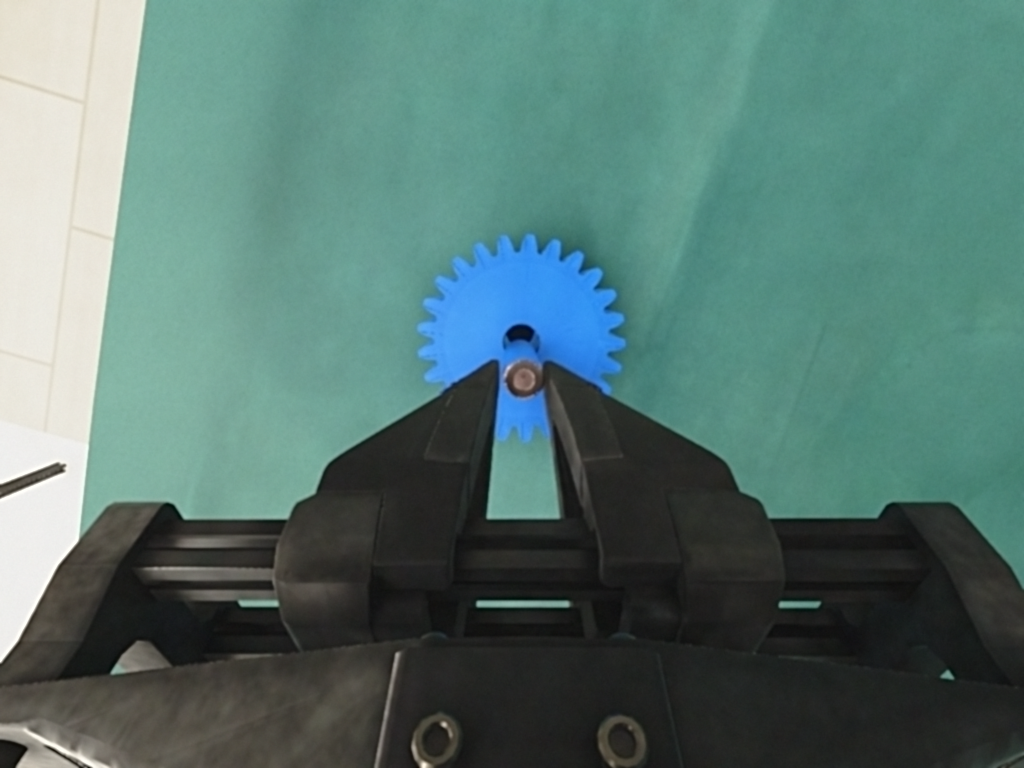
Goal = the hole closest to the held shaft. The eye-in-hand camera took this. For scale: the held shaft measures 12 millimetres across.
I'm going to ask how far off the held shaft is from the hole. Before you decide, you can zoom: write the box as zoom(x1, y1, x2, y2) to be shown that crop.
zoom(470, 300, 580, 410)
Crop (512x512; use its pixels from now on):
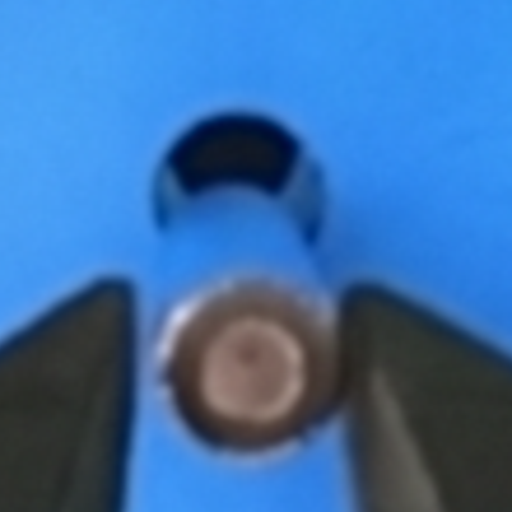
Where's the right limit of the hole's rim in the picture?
(321, 196)
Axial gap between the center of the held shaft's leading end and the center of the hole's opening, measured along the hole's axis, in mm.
Hard to tell from nearly end-on: about 0 to 14 mm. A look from the side would help.
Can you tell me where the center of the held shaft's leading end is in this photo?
(230, 256)
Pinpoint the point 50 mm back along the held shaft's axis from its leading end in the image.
(251, 371)
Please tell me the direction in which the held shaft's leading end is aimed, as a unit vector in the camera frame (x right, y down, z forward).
[-0.01, -0.20, 0.98]
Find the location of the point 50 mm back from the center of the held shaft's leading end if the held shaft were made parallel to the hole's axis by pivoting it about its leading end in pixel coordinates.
(241, 365)
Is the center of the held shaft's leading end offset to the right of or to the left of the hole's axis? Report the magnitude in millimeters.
left, 1 mm
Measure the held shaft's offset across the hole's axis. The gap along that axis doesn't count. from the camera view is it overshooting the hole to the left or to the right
to the left
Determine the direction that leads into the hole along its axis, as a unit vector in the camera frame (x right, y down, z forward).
[0.00, -0.19, 0.98]
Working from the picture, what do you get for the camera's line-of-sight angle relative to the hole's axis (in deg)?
6°
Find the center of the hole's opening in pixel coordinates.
(239, 196)
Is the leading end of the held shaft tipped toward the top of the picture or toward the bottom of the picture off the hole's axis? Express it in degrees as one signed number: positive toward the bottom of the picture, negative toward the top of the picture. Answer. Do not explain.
0
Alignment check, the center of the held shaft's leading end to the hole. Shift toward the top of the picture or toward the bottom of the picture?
up
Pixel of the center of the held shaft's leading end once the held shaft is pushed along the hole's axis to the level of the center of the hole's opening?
(230, 253)
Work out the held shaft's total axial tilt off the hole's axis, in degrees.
1°
